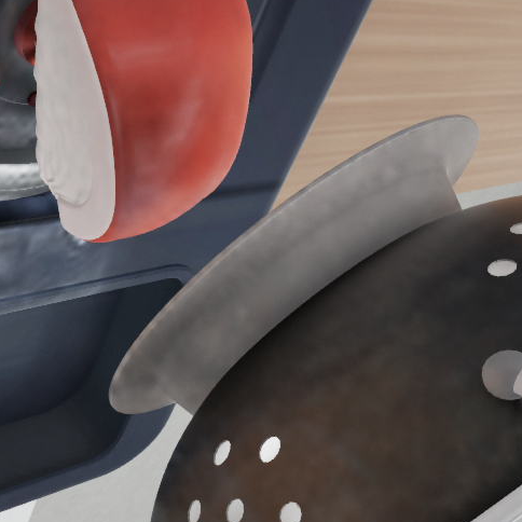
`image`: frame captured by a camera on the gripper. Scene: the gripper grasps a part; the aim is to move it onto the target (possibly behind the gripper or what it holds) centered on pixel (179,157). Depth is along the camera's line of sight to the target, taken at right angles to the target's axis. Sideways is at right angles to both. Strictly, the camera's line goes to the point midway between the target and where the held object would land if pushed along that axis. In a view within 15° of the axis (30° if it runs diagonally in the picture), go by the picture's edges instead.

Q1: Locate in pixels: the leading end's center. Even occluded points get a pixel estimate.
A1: (292, 273)
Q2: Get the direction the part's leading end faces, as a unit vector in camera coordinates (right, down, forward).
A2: [-0.58, -0.79, 0.22]
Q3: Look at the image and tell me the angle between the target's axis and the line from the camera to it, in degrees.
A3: 54°
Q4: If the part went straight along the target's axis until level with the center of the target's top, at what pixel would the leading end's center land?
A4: (155, 130)
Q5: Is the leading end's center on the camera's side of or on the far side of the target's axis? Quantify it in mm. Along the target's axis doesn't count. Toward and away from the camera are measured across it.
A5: camera's side, 9.1 mm
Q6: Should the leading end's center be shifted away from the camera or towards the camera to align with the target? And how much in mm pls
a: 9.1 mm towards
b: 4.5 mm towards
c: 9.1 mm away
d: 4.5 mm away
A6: c
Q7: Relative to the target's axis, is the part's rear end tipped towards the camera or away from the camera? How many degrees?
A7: away, 13°
